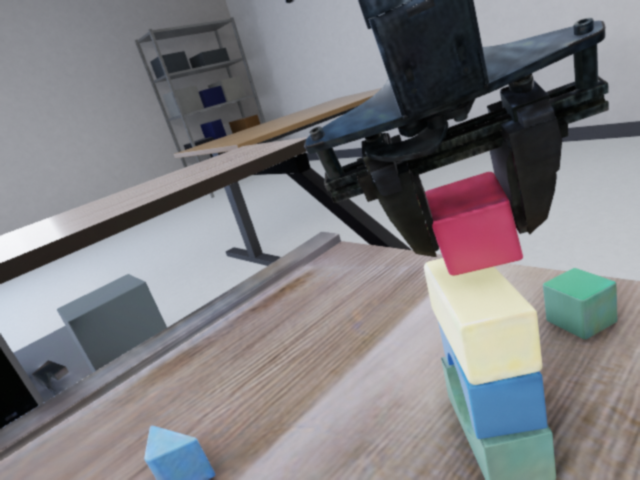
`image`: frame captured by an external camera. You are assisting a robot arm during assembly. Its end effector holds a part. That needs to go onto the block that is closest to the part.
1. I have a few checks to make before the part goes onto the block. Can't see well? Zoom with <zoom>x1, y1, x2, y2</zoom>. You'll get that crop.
<zoom>370, 100, 640, 370</zoom>
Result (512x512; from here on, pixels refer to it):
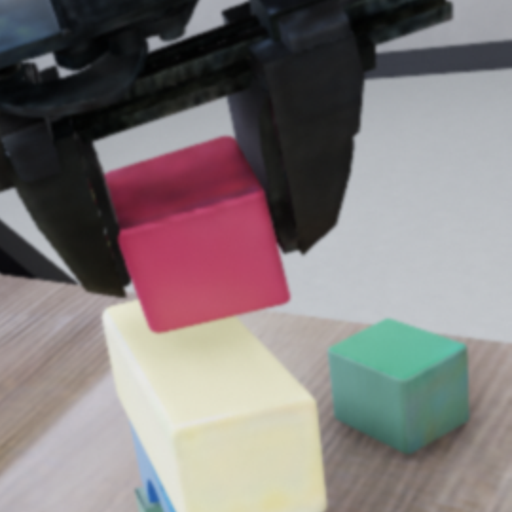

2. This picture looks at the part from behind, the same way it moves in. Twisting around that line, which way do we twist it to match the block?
Counterclockwise.

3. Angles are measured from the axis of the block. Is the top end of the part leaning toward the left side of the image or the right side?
Left side

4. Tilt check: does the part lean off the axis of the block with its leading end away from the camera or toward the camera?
Away

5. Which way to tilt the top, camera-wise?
Away from the camera.

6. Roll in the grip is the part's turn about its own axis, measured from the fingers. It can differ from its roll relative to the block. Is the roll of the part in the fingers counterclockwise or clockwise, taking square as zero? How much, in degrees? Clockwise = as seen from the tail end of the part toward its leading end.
2° clockwise

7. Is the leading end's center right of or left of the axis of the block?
Right

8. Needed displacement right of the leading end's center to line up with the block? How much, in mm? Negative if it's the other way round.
-5.5

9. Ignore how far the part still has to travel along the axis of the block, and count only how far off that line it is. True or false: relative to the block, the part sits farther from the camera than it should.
True

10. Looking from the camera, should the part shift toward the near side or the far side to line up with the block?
Near side
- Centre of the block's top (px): [191, 344]
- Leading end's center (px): [207, 284]
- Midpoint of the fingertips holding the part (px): [195, 246]
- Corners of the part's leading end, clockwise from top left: [136, 267], [261, 234], [293, 305], [149, 338]
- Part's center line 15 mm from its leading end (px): [192, 232]
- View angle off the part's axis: 54°
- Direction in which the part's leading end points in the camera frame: [0.40, 0.80, 0.45]
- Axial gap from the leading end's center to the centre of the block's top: 10.8 mm
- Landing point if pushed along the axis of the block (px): [213, 324]
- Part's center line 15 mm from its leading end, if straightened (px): [199, 226]
